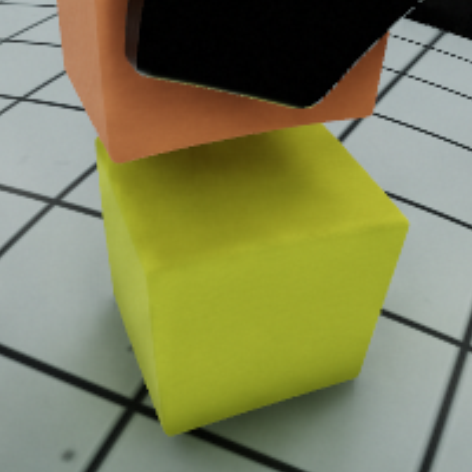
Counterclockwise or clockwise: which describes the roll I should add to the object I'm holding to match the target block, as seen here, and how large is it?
Clockwise, 3°.
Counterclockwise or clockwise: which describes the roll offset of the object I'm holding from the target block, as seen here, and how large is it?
Counterclockwise, 3°.
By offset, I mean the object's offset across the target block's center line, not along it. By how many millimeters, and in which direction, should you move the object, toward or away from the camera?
9.5 mm toward the camera
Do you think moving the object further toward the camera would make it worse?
No
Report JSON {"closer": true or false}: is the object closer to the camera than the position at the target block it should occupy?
{"closer": false}
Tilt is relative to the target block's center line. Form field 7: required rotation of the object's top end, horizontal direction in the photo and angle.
Right, 2°
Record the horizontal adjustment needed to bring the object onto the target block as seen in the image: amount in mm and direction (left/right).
5.8 mm right
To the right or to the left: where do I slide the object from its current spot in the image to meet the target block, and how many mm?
To the right, 5.8 mm
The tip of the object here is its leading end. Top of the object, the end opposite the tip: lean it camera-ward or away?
Camera-ward
